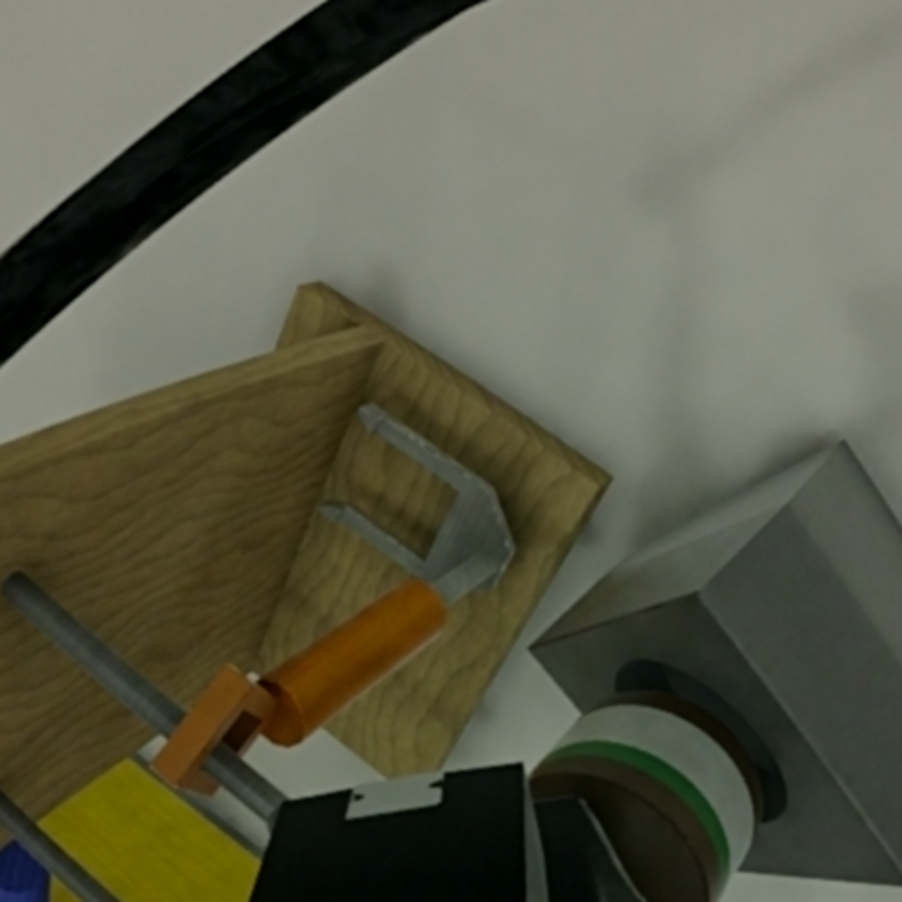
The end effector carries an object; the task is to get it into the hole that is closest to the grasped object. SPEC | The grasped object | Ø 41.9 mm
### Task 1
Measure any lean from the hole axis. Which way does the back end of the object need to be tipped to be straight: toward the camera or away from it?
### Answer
The back end needs to be tipped away from the camera.
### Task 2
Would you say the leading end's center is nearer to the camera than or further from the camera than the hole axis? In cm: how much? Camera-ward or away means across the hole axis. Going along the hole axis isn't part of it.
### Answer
nearer, 0.04 cm
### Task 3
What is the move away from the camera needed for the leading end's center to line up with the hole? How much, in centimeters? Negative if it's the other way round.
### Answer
0.04
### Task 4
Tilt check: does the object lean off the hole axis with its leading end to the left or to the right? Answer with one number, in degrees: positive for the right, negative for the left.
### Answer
-5
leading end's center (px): (665, 780)
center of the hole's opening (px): (698, 743)
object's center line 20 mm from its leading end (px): (624, 836)
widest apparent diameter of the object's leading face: 208 px
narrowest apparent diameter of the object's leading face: 160 px
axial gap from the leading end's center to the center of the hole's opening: 1.09 cm
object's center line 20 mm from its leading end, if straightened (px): (599, 851)
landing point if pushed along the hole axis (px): (699, 743)
